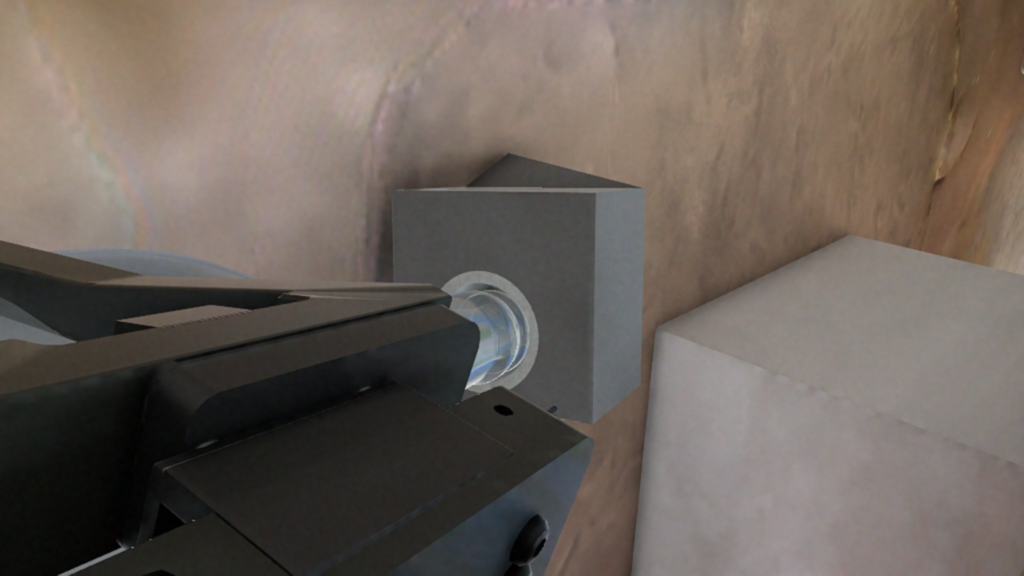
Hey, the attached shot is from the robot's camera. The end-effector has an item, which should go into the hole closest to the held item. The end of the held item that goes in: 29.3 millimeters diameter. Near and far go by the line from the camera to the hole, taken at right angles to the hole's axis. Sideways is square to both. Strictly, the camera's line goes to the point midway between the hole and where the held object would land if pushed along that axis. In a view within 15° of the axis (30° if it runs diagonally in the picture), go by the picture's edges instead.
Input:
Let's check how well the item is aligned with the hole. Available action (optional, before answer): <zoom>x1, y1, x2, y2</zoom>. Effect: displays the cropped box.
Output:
<zoom>400, 190, 700, 490</zoom>
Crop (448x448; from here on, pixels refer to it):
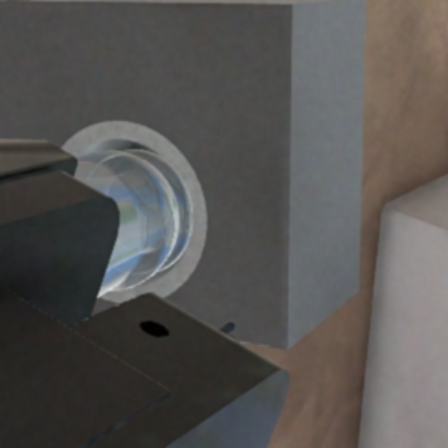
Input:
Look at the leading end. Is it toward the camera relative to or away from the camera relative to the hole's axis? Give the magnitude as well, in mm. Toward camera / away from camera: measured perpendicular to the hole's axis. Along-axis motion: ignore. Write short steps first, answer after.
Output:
Leading end at (144, 210), hole at (121, 213)
Gap along the axis ≈ 13.7 mm
Pushed straight in, it lands at (171, 199)
Its miss has a component of 51.8 px toward the camera
Scale that way ≈ 3.76 px/mm
Offset = 51.8 / 3.76 = 13.8 mm
Answer: Toward, 13.8 mm
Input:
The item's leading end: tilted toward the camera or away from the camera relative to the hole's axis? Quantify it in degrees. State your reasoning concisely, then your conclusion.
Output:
If it were straight, the item would be seen about 30° from end-on
It's seen about 34° from end-on
Its tail end leans 34 - 30 = 4° away from the camera, so its leading end points toward the camera
Answer: Toward, 4°
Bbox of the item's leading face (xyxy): [94, 150, 196, 269]
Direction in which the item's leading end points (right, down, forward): [0.52, -0.11, 0.85]
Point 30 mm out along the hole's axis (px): (53, 240)
